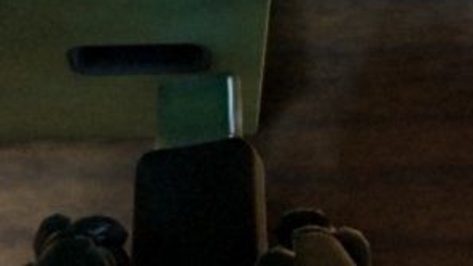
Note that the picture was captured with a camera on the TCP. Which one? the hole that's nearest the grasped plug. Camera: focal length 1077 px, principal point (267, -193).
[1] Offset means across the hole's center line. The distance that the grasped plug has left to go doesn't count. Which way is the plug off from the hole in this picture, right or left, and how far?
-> Right, 6 mm

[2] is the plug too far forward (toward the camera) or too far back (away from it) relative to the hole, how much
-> too far forward, 2 mm

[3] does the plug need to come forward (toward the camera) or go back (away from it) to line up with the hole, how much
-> back, 2 mm

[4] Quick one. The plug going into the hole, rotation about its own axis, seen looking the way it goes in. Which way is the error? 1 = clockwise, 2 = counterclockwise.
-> 2

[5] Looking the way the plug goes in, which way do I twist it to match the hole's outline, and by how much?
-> Clockwise, 17°

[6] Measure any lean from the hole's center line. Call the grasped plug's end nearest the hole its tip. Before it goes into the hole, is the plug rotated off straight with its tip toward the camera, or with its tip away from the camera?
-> It's rotated with its tip away from the camera.

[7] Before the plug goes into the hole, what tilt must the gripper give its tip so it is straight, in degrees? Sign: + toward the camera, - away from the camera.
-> +10°

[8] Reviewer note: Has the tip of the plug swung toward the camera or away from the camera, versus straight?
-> The tip has swung 10° away from the camera.
